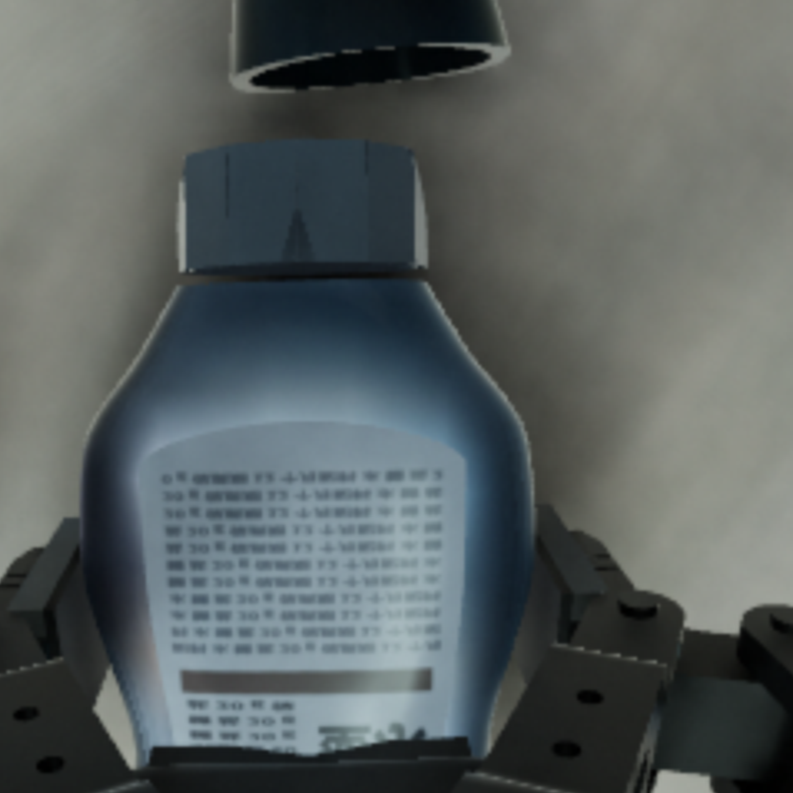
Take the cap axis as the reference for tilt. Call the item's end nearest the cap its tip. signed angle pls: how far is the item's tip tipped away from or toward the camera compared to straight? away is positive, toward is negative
+7°
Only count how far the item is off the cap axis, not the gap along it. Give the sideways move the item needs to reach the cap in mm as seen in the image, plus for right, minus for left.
+11.4 mm
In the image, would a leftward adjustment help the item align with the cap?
No
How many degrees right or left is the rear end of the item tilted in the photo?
6° left.
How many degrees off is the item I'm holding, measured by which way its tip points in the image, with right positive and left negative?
6°
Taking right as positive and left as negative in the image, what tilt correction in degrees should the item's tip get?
-6°
